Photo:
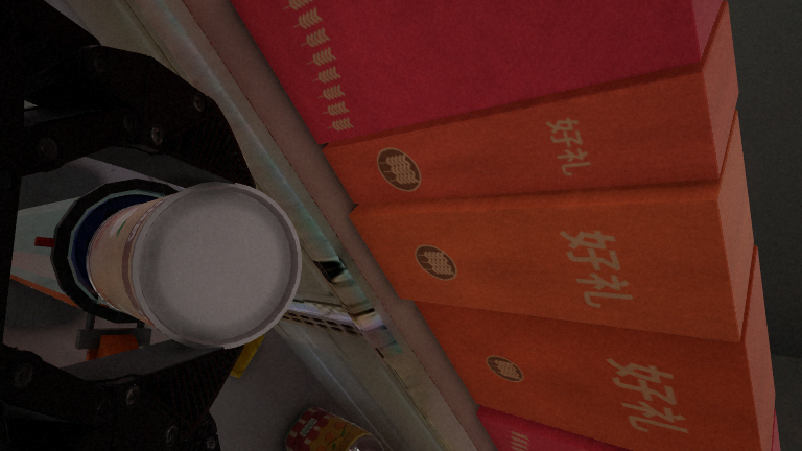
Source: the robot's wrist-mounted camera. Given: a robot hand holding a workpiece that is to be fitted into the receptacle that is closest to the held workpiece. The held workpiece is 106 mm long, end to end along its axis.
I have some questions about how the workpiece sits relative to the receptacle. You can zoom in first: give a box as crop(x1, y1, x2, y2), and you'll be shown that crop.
crop(20, 30, 380, 390)
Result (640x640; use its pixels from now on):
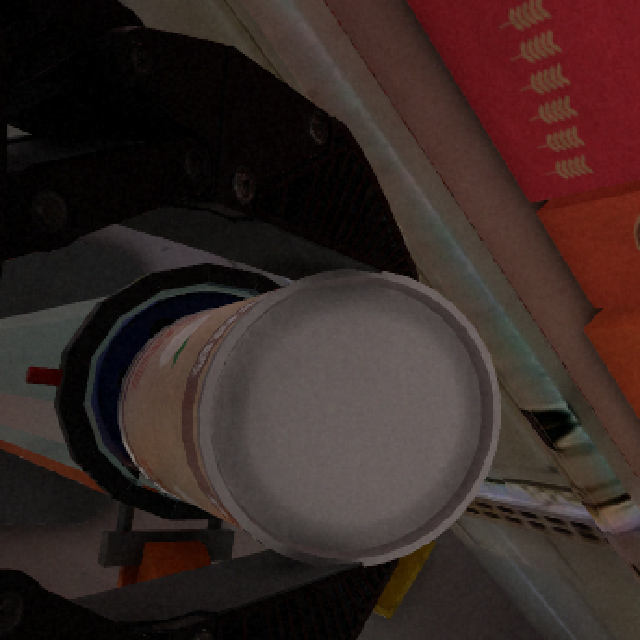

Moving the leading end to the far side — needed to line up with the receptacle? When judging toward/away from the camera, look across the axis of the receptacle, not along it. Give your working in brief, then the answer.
Leading end at (237, 407), receptacle at (216, 392)
Gap along the axis ≈ 6.6 mm
Pushed straight in, it lands at (230, 406)
Its miss has a component of 15.4 px to the far side
Scale that way ≈ 3.51 px/mm
Offset = 15.4 / 3.51 = 4.4 mm
Final answer: no

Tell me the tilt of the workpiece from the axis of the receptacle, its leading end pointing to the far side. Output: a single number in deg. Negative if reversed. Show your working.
If it were straight, the workpiece would be seen about 19° from end-on
It's seen about 13° from end-on
Its tail end leans 19 - 13 = 6° to the near side, so its leading end points to the far side
Final answer: +6

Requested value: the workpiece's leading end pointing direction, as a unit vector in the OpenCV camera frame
[-0.66, 0.04, 0.75]

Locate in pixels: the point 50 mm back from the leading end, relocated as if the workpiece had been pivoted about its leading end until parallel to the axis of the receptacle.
(307, 414)
